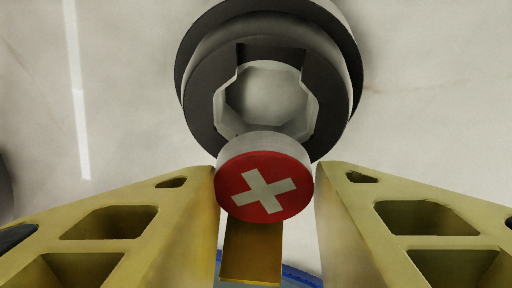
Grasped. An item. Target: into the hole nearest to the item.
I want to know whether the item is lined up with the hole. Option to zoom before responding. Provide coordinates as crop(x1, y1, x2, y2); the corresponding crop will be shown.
crop(170, 0, 420, 250)
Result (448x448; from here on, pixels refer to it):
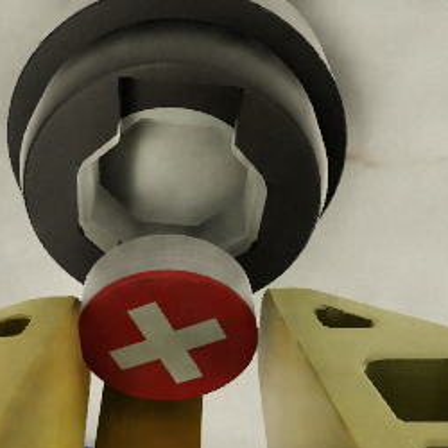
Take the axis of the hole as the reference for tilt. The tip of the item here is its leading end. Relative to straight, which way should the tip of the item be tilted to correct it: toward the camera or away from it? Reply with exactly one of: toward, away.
toward
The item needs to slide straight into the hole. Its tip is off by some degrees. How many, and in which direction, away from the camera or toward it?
1.8 degrees, away from the camera.
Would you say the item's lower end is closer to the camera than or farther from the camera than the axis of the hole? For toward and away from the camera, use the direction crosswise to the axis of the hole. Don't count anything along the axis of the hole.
Farther
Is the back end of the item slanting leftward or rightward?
It slants rightward.
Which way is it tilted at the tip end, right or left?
left
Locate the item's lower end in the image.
(166, 299)
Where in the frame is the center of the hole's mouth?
(170, 197)
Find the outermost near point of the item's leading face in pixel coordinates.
(172, 232)
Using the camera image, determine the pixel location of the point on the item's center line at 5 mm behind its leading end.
(166, 327)
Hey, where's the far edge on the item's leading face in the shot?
(162, 356)
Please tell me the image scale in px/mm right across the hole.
7.3
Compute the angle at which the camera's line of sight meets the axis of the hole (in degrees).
34.4
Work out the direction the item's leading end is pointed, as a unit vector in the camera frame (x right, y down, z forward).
[0.02, -0.62, 0.78]
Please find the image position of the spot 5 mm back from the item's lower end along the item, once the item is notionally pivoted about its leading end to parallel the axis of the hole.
(164, 328)
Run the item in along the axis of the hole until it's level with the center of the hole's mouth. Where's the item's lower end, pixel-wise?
(171, 244)
